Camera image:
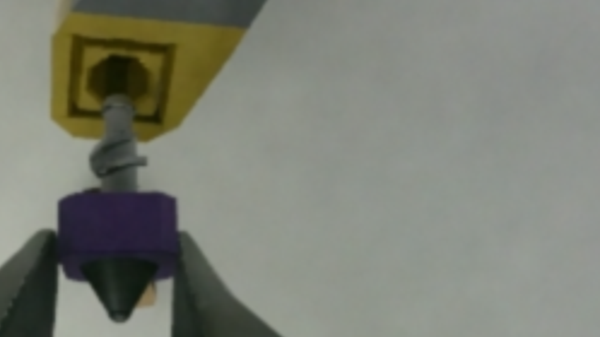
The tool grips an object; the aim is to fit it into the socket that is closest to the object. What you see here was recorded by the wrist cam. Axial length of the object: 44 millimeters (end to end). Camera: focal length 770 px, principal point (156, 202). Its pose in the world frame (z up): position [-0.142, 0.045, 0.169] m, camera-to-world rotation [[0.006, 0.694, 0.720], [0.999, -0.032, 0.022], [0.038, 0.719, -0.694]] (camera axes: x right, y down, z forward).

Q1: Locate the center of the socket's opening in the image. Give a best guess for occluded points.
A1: (119, 82)

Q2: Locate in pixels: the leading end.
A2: (118, 99)

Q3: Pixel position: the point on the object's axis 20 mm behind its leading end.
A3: (119, 195)

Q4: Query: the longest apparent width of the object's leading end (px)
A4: 32 px

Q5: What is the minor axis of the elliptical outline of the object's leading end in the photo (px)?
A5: 15 px

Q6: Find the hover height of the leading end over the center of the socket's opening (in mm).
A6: 5.1 mm

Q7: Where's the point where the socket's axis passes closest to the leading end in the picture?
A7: (119, 98)

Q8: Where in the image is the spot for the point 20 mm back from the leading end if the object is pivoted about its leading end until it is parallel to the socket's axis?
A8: (118, 169)

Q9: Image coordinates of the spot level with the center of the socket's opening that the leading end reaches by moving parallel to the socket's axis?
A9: (118, 83)

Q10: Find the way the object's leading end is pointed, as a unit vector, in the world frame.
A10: [-0.41, 0.01, -0.91]

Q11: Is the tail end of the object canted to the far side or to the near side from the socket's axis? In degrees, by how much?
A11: far side, 24.3°

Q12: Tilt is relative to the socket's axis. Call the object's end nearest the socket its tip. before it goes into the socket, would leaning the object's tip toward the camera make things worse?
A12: yes

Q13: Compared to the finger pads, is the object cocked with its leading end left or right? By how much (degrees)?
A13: left, 2.5°

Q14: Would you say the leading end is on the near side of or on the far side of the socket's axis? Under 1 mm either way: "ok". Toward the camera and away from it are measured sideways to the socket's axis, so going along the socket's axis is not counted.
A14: ok

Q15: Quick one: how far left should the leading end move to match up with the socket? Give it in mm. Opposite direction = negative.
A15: -0.3

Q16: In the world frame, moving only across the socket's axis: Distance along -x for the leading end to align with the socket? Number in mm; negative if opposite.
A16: +0.2
